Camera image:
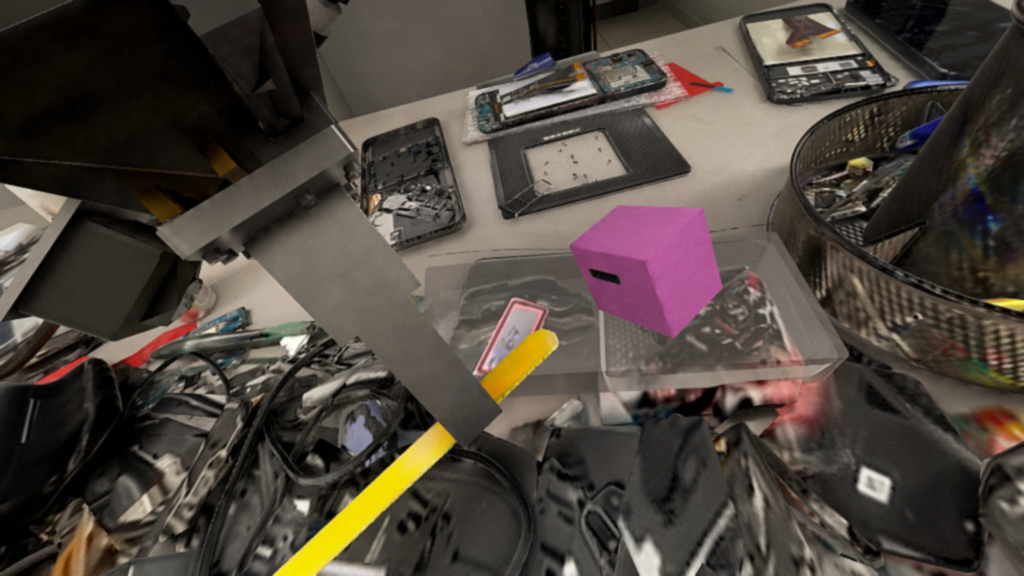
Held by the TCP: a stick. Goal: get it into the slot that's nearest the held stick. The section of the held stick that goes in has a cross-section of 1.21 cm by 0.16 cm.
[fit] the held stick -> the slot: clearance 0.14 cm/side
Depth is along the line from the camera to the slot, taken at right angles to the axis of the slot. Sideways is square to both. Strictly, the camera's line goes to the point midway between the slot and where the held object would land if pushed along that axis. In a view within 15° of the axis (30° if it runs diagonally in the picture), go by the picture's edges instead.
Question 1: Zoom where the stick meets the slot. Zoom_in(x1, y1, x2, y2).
zoom_in(460, 240, 650, 430)
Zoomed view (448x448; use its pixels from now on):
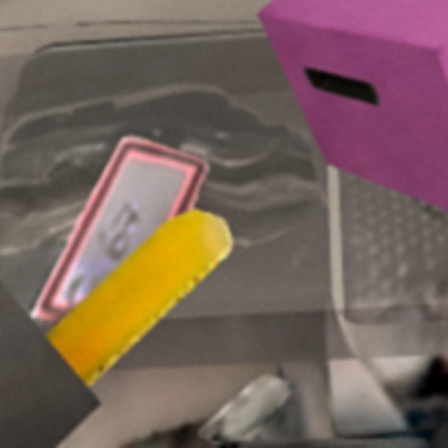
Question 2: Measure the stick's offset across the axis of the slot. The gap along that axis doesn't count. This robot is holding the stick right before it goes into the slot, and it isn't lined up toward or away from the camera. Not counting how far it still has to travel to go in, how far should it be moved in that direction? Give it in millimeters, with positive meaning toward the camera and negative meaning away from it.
+3 mm
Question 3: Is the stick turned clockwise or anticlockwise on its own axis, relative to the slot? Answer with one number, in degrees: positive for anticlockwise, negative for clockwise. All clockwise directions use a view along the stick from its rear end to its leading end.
-15
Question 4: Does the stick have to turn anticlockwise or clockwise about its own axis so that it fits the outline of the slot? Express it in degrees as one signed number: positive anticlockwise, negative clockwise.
15
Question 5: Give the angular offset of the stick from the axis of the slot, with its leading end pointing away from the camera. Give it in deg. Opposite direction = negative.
-1
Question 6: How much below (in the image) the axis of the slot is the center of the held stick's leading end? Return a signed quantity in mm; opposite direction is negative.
3
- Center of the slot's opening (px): [340, 85]
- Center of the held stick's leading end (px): [220, 216]
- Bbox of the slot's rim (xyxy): [306, 68, 375, 103]
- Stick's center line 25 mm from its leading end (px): [99, 329]
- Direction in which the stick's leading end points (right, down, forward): [0.73, -0.63, 0.26]
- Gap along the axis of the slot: 29 mm
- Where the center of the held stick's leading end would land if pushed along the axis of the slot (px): [345, 103]
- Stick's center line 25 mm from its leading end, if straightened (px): [97, 326]
